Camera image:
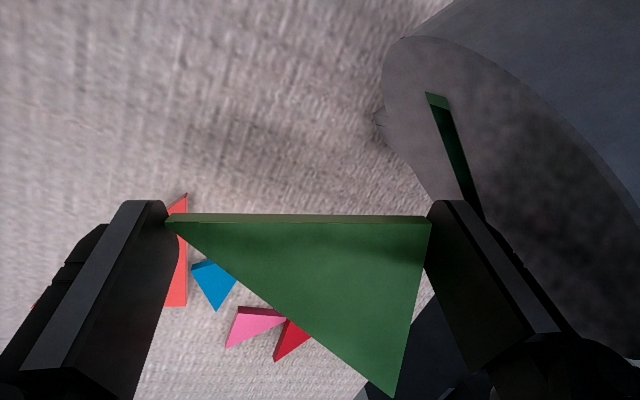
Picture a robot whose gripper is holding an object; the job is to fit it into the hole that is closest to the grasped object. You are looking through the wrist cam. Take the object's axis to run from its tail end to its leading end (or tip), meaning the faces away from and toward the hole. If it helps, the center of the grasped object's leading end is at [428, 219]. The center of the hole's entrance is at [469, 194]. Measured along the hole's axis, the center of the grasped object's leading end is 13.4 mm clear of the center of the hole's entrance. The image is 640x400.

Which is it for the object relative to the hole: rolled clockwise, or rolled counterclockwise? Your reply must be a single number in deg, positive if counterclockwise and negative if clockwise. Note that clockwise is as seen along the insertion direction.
10
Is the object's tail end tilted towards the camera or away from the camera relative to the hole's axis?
Away
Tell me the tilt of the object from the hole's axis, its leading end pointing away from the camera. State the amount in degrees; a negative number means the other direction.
-4
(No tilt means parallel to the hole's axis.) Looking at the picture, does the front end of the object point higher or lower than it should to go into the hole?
higher
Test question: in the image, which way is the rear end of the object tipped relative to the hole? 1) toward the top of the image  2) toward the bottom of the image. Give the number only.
2
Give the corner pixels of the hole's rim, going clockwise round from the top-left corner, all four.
[429, 103], [449, 110], [498, 261], [481, 246]
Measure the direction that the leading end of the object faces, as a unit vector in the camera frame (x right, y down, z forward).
[0.75, -0.65, -0.15]
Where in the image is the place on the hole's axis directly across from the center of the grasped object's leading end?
[428, 219]
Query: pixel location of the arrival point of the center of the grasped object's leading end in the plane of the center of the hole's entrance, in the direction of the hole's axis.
[469, 194]
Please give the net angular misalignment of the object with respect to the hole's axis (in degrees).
8°
